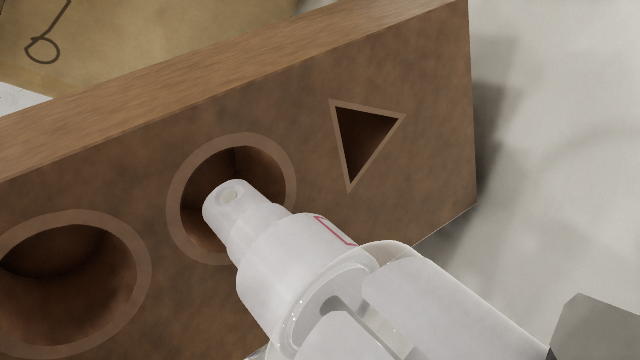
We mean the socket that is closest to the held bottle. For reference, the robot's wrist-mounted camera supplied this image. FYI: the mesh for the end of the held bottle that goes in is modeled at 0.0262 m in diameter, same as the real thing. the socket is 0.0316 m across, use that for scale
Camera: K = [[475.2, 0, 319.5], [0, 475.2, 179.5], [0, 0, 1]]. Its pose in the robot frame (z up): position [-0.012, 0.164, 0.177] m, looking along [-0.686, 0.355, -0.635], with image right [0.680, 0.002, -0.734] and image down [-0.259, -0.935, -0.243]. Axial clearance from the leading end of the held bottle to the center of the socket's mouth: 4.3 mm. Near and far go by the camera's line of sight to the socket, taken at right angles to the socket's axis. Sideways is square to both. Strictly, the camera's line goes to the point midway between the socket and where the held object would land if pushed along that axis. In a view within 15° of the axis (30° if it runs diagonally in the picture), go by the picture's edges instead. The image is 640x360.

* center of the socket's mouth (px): (236, 200)
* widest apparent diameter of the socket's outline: 116 px
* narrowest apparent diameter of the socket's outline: 96 px
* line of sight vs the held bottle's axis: 43.3°
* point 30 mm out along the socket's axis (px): (292, 245)
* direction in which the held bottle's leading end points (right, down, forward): [-0.61, -0.46, 0.64]
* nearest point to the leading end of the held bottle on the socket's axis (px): (243, 206)
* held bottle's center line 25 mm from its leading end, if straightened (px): (272, 240)
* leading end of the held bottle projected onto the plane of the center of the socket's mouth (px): (220, 196)

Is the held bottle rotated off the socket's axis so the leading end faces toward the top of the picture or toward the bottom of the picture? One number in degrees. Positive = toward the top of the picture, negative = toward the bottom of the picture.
3.9

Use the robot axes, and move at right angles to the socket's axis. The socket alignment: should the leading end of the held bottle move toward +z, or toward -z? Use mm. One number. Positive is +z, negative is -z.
-5.3

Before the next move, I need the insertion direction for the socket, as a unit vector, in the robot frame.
[-0.83, 0.56, 0.00]

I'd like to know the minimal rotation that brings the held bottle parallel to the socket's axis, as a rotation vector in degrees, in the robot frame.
[-5, -7, 8]

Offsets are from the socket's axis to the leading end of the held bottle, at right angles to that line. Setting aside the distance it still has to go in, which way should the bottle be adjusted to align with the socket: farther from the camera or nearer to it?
Farther

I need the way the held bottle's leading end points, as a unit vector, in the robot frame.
[-0.74, 0.66, 0.15]

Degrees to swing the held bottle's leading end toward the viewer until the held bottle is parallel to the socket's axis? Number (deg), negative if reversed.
-11.0

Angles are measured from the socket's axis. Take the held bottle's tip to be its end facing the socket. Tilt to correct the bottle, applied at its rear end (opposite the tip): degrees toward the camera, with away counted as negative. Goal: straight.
11.0°
